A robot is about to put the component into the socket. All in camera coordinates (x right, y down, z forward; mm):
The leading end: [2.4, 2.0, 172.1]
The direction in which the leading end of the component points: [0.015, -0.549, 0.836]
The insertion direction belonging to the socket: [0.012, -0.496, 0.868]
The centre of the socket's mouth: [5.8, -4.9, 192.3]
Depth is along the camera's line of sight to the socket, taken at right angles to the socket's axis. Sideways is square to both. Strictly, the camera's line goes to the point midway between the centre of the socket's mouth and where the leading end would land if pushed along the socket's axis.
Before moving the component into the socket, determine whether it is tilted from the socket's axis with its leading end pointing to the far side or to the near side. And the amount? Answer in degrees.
Near side, 4°

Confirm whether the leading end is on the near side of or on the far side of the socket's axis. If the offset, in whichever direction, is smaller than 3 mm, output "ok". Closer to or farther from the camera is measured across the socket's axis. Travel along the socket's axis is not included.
Near side

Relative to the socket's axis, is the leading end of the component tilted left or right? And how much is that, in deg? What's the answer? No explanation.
0°

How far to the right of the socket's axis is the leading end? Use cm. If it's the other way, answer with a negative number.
-0.30
